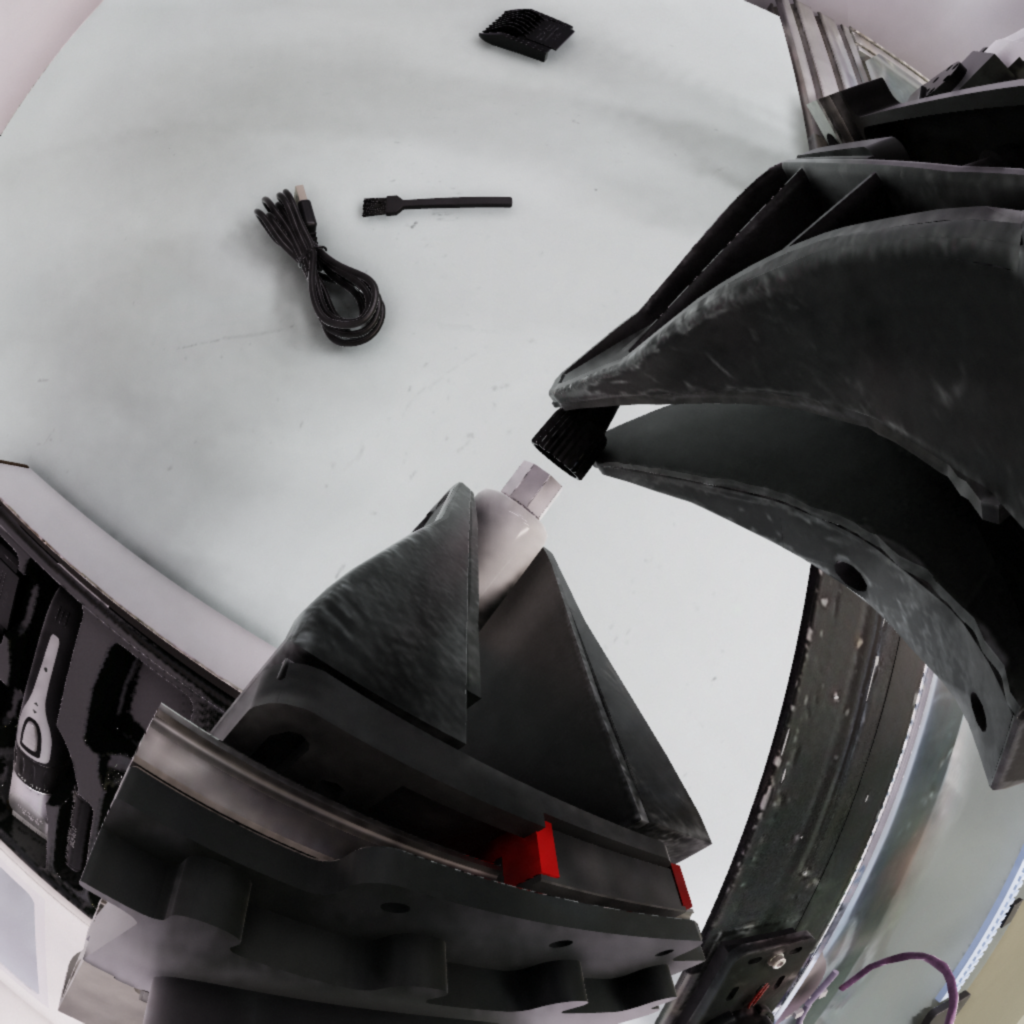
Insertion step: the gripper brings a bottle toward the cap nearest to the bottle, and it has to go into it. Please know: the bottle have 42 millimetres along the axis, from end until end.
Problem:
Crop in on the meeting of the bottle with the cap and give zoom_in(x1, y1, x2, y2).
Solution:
zoom_in(410, 400, 610, 600)
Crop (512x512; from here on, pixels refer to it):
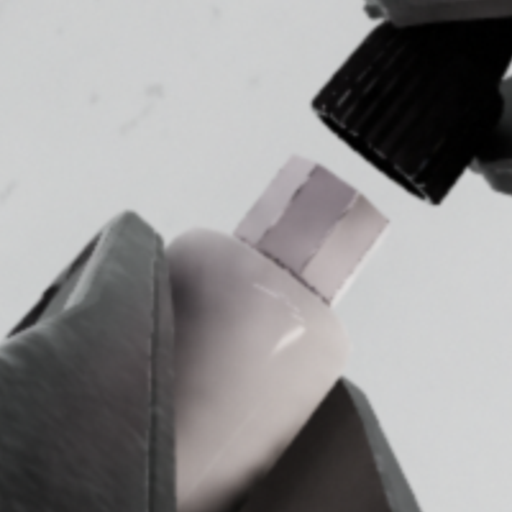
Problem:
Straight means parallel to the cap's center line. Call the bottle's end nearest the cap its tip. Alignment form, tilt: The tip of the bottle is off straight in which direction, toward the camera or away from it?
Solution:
The tip is off straight by 7° away from the camera.
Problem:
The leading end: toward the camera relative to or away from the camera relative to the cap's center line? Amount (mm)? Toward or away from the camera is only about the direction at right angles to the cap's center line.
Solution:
Unclear from this view: probably between 8 mm toward and 3 mm away. I'd look again from closer, or from another side.
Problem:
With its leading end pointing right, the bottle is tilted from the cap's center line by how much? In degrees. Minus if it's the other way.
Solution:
-2
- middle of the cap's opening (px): [372, 156]
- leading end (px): [341, 193]
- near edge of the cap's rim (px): [376, 151]
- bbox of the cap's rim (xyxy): [318, 113, 426, 200]
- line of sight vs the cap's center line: 85°
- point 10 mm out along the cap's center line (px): [307, 237]
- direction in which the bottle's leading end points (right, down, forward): [0.60, -0.80, 0.09]
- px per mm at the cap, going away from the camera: 1.0
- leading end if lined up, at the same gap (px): [341, 195]
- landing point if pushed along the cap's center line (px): [373, 153]
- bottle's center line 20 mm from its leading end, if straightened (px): [208, 359]
